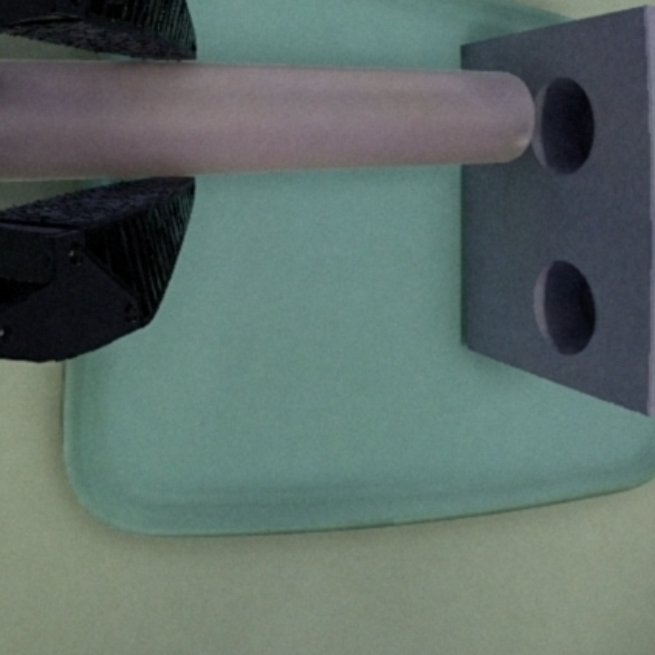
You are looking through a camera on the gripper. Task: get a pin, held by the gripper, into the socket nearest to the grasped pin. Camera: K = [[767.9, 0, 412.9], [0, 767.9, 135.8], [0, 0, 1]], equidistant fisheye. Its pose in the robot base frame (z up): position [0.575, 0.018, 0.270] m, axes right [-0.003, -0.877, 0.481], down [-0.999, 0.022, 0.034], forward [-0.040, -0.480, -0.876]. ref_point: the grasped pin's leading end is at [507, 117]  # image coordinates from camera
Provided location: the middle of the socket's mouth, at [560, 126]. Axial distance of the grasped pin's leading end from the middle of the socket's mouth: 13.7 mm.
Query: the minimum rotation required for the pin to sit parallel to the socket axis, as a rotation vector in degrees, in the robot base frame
[-4, 0, 1]
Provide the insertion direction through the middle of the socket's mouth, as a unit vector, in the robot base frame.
[0.00, -1.00, 0.00]
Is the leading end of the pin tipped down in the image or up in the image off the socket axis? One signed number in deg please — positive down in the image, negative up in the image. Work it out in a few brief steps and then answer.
Leading end at [507, 117]
50 mm back along its center line: [378, 117]
If it were straight, that would be at [373, 118]
The difference has a component of 1.2 px up in the image
At about 3.32 px/mm, that's 1.2 / 3.32 = 0.4 mm
Its tail end leans asin(0.4 / 50) = 0° that way
=> 0
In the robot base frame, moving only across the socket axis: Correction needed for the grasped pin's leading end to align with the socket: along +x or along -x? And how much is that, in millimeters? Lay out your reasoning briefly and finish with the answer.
Move down in the image ≈ 3.4 mm, along [-1.00, 0.00, 0.03]
Move farther from the camera ≈ -11.0 mm, along [-0.03, 0.00, -1.00]
x: 3.4 × -1.0 + -11.0 × -0.03 = -3.1 mm
=> -x, 3.1 mm
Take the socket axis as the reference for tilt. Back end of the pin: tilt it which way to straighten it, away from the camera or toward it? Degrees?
Away from the camera, 4°
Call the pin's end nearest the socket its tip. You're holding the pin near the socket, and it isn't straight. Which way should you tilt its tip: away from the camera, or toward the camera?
toward
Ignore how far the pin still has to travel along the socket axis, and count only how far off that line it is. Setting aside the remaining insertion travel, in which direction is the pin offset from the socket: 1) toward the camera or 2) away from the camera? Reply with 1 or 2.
2
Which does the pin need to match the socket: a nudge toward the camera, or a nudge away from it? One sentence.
It needs a nudge toward the camera.
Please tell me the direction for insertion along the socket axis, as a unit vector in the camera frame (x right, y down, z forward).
[0.88, -0.02, 0.48]
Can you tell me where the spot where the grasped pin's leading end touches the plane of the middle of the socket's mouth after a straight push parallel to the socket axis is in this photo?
[539, 116]
